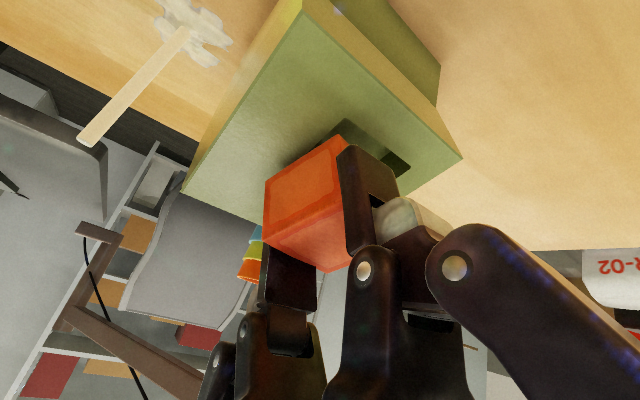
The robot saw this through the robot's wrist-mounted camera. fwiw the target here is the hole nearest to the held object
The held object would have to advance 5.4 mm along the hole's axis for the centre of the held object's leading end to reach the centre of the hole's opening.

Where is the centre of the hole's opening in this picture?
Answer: x=346, y=172
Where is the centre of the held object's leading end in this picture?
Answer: x=329, y=182
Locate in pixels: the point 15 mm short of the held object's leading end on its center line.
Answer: x=331, y=212
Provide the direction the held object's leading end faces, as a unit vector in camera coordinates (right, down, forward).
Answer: [-0.05, -0.78, 0.62]
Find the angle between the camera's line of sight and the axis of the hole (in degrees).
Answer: 43.9
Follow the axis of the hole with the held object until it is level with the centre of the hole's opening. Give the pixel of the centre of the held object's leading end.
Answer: x=328, y=173
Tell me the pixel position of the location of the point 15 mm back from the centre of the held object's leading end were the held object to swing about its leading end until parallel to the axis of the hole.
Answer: x=330, y=211
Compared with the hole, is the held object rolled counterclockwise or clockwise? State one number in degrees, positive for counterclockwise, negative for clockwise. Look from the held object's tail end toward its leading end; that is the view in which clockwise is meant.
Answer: -10.3
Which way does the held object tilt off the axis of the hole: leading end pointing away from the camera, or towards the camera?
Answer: towards
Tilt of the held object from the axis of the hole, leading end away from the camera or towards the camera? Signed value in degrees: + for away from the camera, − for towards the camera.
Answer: -2.8
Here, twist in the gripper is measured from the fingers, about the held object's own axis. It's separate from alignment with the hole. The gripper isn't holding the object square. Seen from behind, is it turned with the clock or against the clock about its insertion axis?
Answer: It's turned with the clock.
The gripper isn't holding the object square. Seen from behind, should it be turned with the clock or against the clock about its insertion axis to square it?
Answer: It should be turned against the clock.
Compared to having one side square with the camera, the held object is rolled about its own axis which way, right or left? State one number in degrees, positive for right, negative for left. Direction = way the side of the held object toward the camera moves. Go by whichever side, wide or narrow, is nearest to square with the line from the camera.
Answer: -34.7
